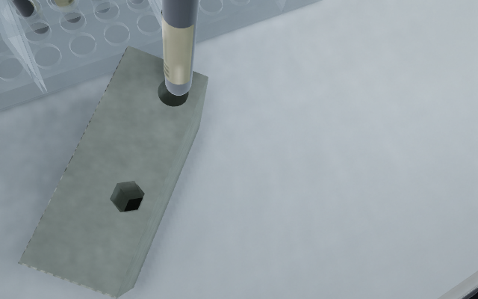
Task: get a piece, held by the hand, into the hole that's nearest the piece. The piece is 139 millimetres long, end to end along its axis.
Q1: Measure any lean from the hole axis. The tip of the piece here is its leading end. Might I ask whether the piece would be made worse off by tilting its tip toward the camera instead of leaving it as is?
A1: Yes
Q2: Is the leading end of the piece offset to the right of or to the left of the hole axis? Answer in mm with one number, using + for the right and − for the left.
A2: 1.7
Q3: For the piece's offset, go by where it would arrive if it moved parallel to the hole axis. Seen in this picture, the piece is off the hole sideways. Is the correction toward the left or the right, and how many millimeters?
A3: Toward the left, 1.7 mm
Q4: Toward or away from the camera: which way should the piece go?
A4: Toward the camera
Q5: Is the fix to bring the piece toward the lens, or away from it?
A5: Toward the lens, 1.5 mm.
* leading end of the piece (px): [178, 86]
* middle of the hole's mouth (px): [173, 92]
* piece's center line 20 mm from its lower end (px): [179, 58]
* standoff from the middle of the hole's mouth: 2.1 mm
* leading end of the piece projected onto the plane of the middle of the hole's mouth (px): [178, 88]
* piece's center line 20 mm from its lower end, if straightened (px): [178, 60]
